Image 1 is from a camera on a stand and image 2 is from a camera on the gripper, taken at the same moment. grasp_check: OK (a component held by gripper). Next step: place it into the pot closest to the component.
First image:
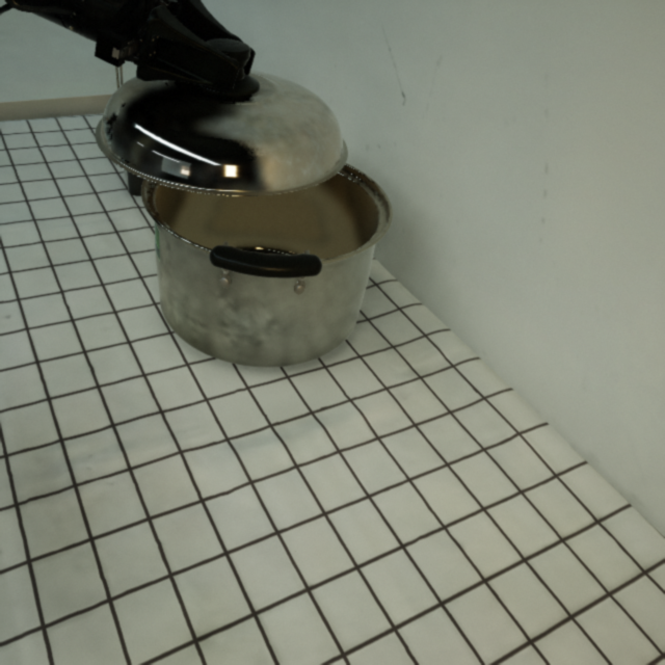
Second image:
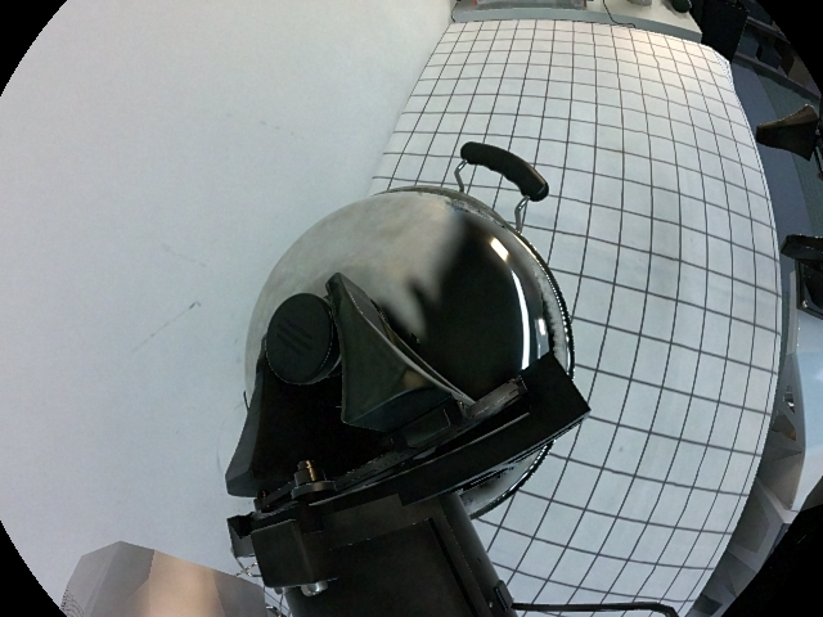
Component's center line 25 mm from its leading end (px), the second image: [361, 351]
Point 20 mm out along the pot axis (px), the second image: [373, 303]
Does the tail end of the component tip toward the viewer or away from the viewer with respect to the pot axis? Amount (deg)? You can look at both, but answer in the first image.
0°
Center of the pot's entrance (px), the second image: [386, 310]
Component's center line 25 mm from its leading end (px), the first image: [226, 109]
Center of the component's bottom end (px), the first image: [226, 137]
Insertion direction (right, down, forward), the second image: [0.37, 0.24, 0.90]
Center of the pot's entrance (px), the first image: [270, 193]
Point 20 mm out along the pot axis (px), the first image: [272, 173]
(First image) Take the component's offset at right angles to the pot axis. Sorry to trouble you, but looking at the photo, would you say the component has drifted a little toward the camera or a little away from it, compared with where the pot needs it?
away
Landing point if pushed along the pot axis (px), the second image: [409, 363]
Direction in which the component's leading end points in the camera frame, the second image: [0.37, 0.24, 0.90]
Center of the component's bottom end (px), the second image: [382, 356]
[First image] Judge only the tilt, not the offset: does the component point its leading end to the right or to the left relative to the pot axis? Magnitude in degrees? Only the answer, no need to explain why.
0°
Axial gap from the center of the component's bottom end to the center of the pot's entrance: 42.4 mm
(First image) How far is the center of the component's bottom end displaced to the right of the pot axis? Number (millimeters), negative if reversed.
-42.5
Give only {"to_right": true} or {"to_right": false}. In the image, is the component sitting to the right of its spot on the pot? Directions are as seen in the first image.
{"to_right": false}
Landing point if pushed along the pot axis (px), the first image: [224, 181]
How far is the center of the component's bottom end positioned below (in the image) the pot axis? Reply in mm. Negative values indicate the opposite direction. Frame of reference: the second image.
29.4
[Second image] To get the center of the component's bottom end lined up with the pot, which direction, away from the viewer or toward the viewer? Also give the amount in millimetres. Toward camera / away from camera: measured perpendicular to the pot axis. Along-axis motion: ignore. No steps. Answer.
34.2 mm away
